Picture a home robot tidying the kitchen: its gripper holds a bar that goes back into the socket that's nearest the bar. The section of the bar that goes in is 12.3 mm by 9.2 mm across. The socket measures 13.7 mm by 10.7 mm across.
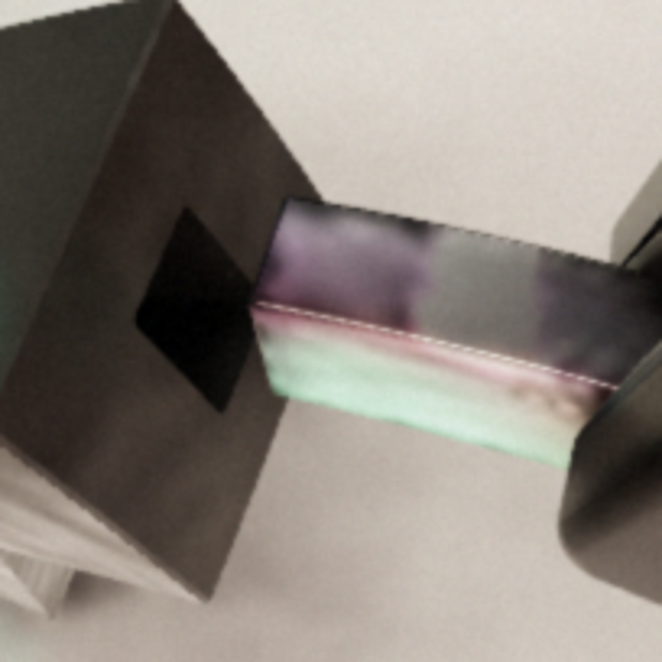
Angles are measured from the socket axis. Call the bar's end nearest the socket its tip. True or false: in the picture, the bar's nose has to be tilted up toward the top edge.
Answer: False
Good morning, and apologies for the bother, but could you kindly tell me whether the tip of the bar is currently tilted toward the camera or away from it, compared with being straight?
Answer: Toward
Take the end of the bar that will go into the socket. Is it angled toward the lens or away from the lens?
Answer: Toward the lens
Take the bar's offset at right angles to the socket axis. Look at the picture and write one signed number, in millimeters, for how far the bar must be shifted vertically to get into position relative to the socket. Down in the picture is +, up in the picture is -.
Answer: +1.4 mm
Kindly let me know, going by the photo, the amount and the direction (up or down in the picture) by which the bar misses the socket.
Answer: Up, 1.4 mm
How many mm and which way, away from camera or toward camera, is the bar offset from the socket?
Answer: 3.7 mm toward the camera.
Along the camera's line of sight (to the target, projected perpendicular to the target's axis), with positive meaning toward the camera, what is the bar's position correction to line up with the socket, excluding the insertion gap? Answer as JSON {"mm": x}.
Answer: {"mm": -3.7}
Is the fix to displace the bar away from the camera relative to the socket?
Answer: Yes
